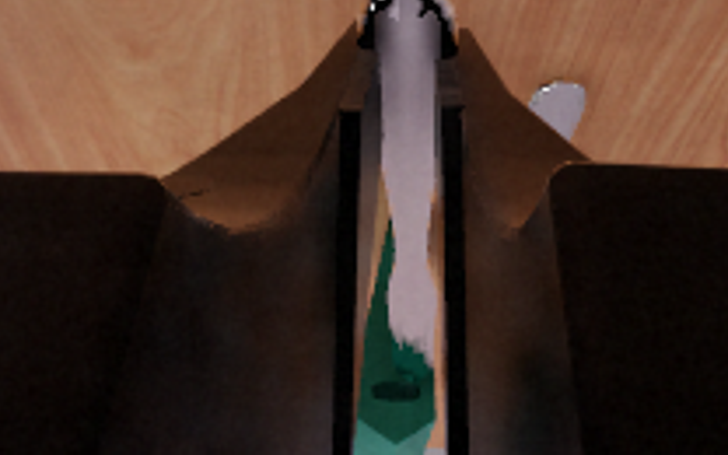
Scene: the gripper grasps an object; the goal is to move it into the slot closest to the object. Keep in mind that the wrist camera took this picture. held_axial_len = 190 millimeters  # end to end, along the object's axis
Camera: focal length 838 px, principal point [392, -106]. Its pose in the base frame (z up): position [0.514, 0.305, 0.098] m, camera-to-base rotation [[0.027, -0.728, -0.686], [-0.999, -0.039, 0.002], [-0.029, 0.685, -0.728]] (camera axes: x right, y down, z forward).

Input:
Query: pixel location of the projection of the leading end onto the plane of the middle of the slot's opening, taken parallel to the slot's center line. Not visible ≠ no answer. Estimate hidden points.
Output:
[412, 384]

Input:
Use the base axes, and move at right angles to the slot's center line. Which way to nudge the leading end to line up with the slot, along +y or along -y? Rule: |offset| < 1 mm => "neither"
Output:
+y

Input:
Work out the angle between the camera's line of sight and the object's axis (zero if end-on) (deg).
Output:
14.6°

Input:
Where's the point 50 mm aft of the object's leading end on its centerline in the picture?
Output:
[413, 323]

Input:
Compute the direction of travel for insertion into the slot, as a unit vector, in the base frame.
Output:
[-1.00, 0.05, 0.00]

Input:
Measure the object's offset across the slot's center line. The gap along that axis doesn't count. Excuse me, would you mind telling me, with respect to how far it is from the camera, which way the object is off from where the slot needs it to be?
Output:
Too far from the camera

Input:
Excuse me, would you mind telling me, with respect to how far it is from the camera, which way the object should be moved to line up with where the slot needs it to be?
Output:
Nearer the camera

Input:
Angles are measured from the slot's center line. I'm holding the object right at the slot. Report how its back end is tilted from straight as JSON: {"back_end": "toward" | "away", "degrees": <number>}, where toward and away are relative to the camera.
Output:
{"back_end": "toward", "degrees": 3.5}

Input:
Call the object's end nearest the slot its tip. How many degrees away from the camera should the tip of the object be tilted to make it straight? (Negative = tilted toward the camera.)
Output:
-3.5°

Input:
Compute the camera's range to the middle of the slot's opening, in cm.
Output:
29.1 cm

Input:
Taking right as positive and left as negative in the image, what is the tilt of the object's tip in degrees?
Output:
4.6°

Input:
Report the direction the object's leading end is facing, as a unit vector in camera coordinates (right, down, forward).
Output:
[0.02, 0.70, 0.71]

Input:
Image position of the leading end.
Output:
[413, 380]

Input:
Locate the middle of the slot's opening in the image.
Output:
[395, 391]

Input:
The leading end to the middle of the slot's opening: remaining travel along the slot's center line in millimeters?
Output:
Unclear from this far: about 0 to 8 mm. A closer look would help.
